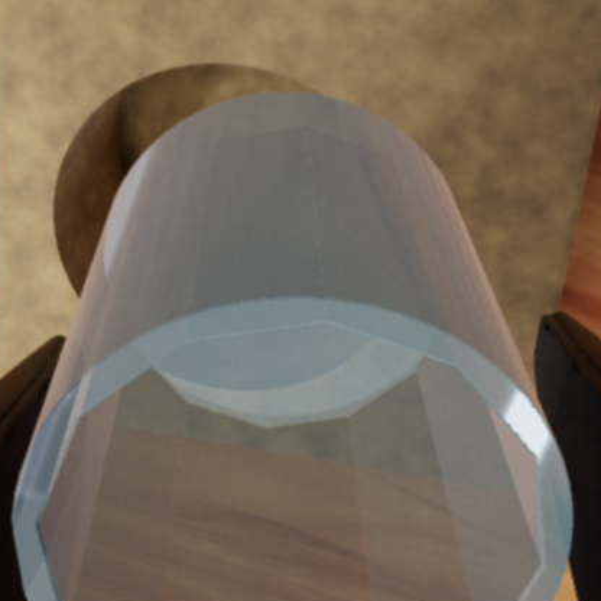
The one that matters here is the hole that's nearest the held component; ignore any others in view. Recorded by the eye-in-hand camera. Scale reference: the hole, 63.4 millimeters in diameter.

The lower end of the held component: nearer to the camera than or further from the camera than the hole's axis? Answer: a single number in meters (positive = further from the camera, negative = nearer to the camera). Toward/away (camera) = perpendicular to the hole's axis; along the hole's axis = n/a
-0.0041
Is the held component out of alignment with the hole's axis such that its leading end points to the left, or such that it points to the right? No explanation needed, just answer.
left
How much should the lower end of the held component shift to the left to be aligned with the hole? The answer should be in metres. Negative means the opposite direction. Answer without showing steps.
+0.0106
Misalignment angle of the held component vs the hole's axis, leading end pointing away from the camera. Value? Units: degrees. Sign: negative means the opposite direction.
+4.1
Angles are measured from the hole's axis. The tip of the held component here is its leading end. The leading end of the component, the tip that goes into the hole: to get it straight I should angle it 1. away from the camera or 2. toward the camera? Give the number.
2
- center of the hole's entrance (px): [227, 237]
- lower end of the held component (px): [284, 263]
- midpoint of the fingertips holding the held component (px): [284, 314]
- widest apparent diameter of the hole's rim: 362 px
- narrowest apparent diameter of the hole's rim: 317 px
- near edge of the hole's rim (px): [286, 76]
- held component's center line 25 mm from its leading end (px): [286, 343]
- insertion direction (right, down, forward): [0.15, -0.37, 0.92]
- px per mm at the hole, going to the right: 5.7
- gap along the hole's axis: 0.0087 m
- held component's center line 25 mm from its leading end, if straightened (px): [257, 344]
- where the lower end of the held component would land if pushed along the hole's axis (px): [291, 239]
